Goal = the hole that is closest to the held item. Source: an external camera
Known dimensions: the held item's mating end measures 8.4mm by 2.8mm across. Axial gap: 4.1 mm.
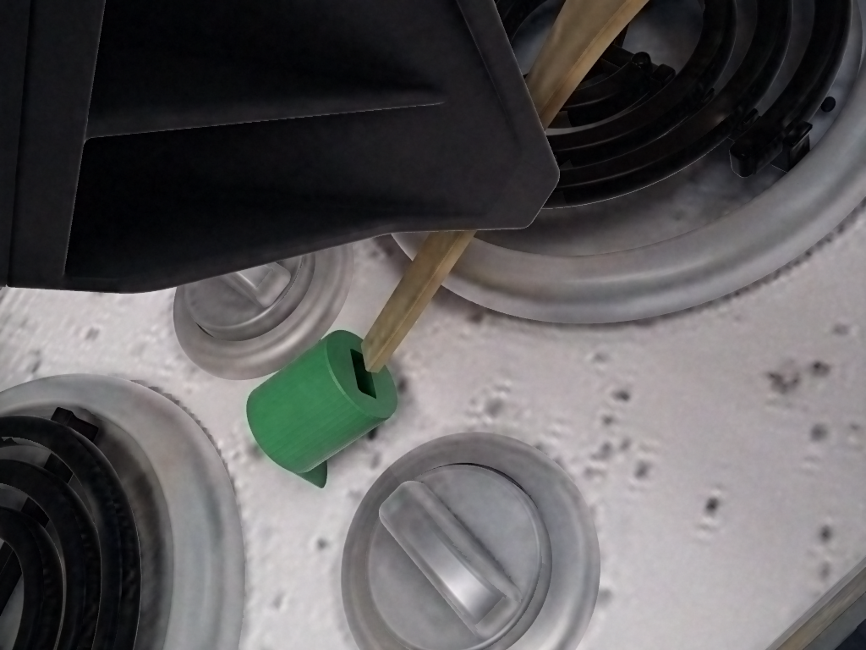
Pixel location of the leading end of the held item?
(369, 357)
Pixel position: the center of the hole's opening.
(363, 373)
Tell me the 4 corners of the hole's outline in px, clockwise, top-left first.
(349, 347), (367, 356), (377, 399), (358, 390)
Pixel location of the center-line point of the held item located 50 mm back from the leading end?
(489, 174)
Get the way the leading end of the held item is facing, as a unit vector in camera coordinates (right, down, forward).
[-0.45, 0.64, 0.62]
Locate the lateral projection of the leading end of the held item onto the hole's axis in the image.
(377, 363)
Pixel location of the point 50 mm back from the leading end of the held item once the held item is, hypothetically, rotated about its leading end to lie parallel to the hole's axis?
(568, 216)
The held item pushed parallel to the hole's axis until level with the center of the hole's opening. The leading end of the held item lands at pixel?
(354, 368)
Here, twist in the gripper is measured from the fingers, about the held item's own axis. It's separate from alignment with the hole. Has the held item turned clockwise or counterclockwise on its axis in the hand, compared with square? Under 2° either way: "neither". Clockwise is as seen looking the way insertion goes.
Clockwise
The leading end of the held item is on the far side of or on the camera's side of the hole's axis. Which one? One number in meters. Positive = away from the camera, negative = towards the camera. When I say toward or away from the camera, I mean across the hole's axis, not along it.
-0.0018
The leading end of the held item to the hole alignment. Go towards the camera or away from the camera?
Away
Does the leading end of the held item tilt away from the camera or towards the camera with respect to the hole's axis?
Away
